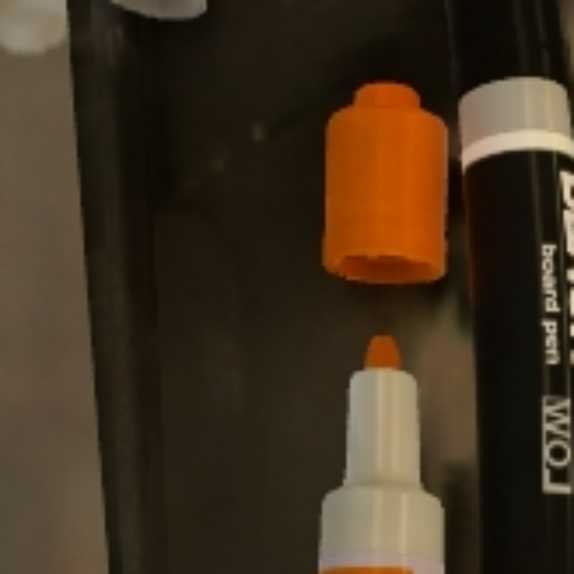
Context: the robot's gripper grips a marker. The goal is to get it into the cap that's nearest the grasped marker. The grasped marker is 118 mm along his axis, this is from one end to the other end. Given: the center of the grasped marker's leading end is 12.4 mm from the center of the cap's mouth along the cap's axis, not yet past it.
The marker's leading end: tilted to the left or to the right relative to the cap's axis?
left

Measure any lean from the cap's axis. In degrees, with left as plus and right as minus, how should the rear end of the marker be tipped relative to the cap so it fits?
+2°

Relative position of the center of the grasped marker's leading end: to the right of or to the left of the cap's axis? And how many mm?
0.2 mm right

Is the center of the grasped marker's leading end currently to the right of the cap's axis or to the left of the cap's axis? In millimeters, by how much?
0.2 mm right

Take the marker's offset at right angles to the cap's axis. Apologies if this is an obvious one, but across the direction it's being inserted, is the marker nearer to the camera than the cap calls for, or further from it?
nearer

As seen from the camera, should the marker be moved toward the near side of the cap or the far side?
far

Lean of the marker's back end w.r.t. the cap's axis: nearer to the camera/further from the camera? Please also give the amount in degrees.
10° nearer

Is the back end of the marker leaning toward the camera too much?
Yes

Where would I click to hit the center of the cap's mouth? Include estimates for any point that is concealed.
(383, 269)

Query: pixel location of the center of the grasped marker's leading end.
(383, 337)

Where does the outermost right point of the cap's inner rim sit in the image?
(431, 273)

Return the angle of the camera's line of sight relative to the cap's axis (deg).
75

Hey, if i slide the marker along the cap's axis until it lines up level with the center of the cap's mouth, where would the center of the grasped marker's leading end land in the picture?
(385, 257)

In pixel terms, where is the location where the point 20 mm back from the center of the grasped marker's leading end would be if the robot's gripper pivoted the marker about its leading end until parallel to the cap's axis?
(377, 471)

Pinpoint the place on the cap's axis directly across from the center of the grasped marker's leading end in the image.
(381, 346)
